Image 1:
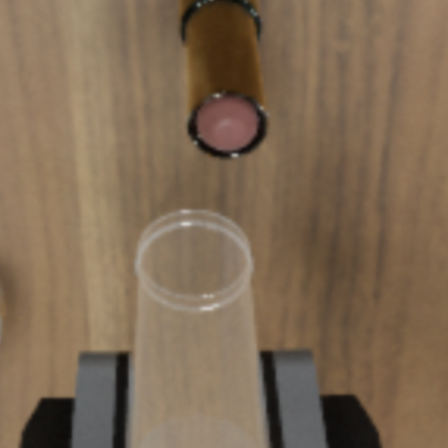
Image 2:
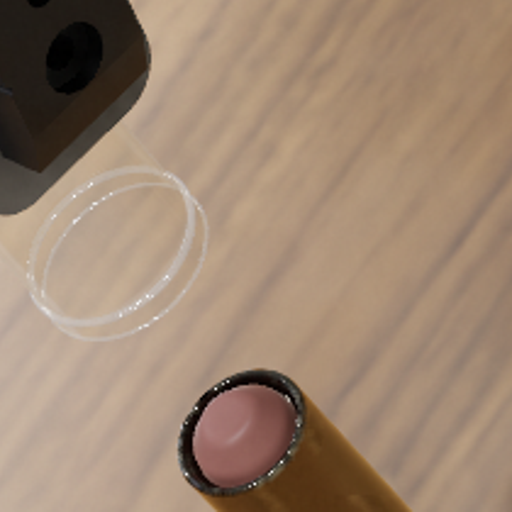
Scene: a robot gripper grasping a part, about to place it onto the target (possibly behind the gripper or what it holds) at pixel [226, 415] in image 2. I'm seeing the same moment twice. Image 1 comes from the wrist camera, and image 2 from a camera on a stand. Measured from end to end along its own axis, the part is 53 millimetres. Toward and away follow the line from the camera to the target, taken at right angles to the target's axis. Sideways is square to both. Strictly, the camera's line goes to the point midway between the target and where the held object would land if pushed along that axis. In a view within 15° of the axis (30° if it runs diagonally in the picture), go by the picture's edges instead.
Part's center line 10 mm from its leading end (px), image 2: (75, 205)
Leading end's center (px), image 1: (193, 254)
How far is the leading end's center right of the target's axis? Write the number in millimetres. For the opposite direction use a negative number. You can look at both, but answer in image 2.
3
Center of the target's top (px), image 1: (228, 135)
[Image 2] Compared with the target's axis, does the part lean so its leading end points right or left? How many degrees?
Left, 1 degree
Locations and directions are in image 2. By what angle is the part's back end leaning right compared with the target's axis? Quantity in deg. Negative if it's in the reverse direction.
1
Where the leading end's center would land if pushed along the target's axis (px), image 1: (191, 142)
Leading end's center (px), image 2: (125, 261)
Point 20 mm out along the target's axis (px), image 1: (233, 200)
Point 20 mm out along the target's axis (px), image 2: (131, 316)
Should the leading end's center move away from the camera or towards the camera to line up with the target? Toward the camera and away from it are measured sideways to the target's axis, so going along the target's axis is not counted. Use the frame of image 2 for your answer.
Away
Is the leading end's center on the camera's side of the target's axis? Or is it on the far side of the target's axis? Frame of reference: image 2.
Camera's side
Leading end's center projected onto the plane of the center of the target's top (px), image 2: (279, 426)
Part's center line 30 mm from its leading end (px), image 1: (197, 401)
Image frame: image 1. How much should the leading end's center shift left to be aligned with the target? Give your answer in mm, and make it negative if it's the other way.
-7
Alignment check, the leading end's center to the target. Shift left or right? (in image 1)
Right
